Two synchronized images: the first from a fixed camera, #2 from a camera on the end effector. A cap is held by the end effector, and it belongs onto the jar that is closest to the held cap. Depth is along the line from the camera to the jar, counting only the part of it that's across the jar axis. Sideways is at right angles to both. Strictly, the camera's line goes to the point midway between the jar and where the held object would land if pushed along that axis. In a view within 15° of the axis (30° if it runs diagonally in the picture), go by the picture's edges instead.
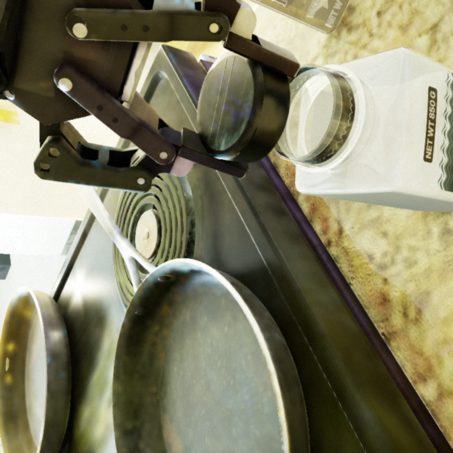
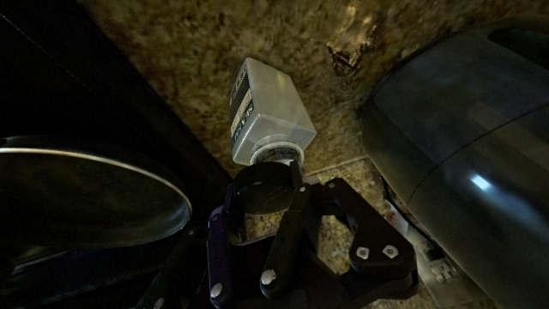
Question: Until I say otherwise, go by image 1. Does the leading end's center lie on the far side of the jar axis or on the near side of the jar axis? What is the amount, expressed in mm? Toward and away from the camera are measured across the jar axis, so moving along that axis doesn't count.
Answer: far side, 19.6 mm
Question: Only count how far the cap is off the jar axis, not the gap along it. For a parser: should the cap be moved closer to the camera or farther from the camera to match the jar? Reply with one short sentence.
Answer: It should be moved closer to the camera.
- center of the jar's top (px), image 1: (298, 113)
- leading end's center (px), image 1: (255, 110)
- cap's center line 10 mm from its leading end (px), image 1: (239, 107)
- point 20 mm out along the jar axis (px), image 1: (268, 104)
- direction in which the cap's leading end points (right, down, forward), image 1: [0.82, 0.05, 0.57]
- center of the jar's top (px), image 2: (280, 174)
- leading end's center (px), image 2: (265, 180)
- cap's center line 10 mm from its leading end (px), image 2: (266, 190)
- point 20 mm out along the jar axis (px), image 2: (285, 192)
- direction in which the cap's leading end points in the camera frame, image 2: [-0.15, -0.75, 0.64]
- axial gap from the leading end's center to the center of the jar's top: 11.7 mm
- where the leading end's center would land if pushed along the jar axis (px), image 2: (263, 170)
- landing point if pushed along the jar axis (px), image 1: (272, 115)
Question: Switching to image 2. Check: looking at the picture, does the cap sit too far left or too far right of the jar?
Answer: Too far left
